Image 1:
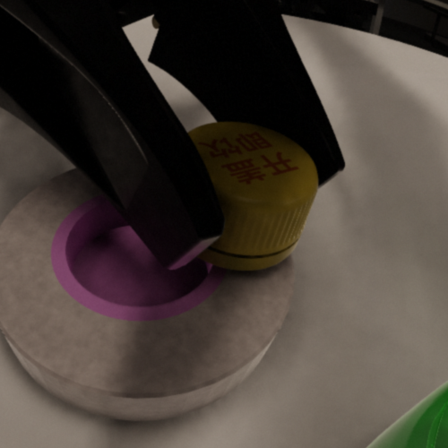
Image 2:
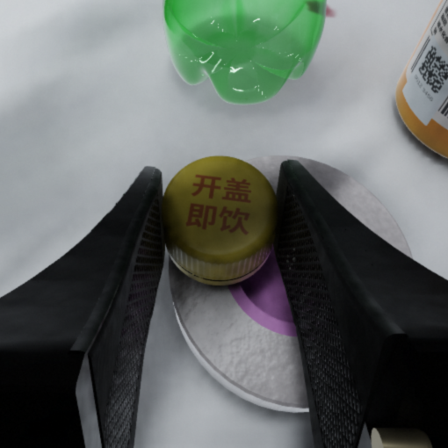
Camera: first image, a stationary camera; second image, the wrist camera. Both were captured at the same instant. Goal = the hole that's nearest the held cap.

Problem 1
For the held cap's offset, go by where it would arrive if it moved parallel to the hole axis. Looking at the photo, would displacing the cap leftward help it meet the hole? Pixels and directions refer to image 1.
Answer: Yes
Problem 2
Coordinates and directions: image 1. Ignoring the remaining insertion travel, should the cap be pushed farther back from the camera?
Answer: No.
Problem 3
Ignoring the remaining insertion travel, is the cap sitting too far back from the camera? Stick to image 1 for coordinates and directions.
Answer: Yes.
